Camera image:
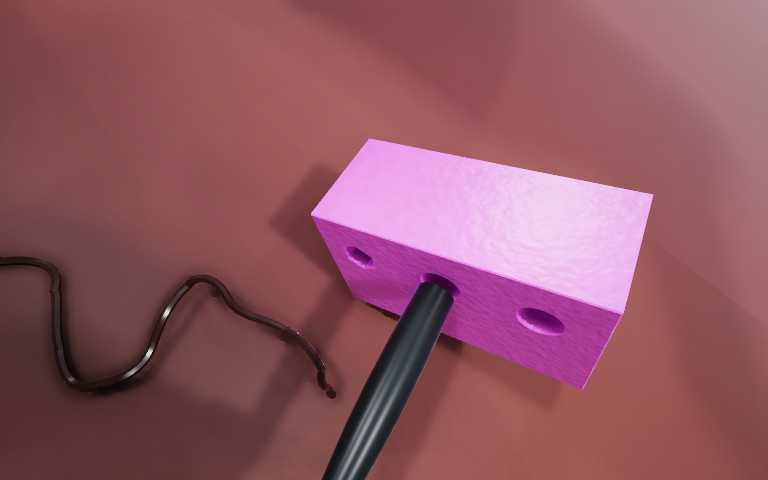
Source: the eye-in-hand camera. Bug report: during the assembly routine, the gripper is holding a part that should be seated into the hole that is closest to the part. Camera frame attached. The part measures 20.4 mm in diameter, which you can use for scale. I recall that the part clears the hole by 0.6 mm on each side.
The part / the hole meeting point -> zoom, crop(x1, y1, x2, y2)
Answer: crop(310, 230, 520, 440)
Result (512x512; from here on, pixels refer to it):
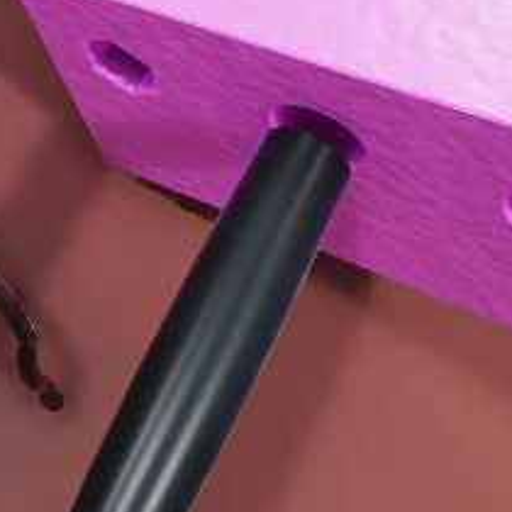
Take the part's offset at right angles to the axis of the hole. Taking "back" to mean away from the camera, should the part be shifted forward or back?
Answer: forward
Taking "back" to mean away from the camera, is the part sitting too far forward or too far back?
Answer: too far back
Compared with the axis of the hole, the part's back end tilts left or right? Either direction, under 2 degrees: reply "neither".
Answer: neither
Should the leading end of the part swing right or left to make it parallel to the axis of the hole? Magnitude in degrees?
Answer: 1 degree right
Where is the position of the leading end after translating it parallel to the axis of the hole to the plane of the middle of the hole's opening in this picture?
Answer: (314, 141)
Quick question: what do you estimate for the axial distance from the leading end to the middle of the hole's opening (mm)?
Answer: 3.1
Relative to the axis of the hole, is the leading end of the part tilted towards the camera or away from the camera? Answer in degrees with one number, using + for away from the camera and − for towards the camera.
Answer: -1
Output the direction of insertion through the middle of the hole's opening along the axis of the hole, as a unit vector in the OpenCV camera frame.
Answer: [0.48, -0.75, 0.46]
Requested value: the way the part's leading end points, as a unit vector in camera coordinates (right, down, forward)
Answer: [0.47, -0.76, 0.45]
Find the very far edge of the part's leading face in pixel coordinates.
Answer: (300, 169)
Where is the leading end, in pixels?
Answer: (308, 153)
